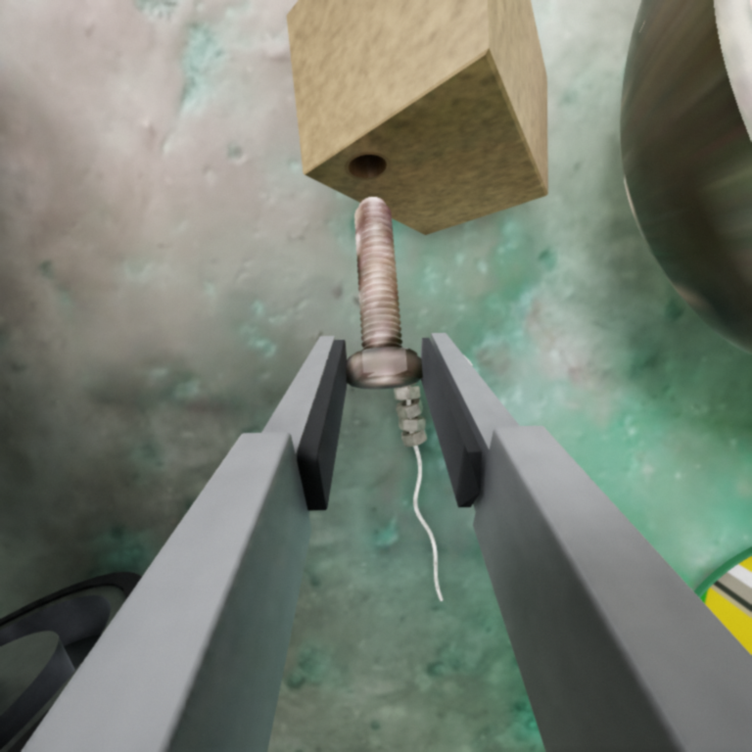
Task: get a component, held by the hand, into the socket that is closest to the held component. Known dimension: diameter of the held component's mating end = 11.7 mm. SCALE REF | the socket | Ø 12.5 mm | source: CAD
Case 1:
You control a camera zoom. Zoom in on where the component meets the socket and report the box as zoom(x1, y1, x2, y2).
zoom(220, 70, 470, 320)
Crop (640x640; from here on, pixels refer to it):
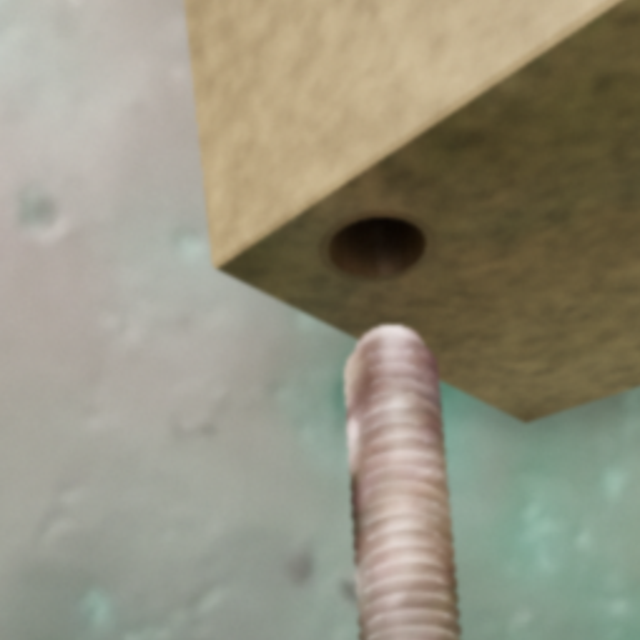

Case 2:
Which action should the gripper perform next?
Tilt the component's rear end 19.6° further from the camera, pivoting on its leading end. Move the component 0.5 mm to the left and 3.5 mm further from the camera. Then slide it straight in.

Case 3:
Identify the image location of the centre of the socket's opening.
(377, 249)

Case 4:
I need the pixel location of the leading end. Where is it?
(389, 354)

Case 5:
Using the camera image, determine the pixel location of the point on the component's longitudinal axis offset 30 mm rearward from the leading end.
(405, 572)

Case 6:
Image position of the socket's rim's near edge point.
(374, 217)

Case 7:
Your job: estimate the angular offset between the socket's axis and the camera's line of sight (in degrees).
60.9°

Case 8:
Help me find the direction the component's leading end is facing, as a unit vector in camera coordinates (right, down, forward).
[-0.06, -0.97, 0.22]

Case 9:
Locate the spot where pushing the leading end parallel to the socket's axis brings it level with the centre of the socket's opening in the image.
(380, 231)
